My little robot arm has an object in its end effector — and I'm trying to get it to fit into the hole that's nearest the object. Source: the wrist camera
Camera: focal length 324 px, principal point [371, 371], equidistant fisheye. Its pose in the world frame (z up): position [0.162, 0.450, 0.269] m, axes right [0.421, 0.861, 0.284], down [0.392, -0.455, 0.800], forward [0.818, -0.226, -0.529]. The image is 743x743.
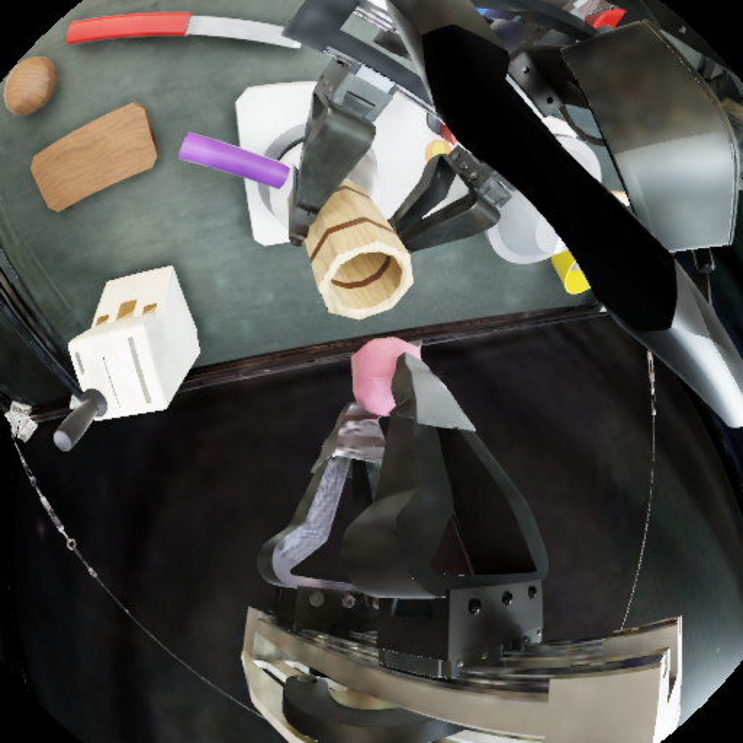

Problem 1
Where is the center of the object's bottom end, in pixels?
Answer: [385, 351]

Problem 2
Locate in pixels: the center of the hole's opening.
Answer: [368, 284]

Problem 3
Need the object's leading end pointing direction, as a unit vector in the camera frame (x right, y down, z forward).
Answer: [-0.07, -0.83, 0.55]

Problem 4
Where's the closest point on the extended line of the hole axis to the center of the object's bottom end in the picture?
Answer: [389, 332]

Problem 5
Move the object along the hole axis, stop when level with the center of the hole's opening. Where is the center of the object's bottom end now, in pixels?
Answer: [365, 303]

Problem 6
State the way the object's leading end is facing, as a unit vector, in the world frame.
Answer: [0.09, 0.19, -0.98]

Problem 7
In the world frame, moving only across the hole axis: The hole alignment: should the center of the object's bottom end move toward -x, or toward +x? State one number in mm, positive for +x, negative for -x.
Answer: -10.2

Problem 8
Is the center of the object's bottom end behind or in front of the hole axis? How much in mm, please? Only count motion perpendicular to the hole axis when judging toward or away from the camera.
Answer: 11.2 mm behind

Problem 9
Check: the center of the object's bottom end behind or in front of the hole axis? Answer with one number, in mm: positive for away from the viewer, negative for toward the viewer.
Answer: 11.2

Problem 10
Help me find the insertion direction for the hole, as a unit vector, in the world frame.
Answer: [0.00, 0.00, -1.00]

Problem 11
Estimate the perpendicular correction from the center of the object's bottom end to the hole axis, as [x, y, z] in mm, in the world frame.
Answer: [-10.2, 6.3, 0.0]
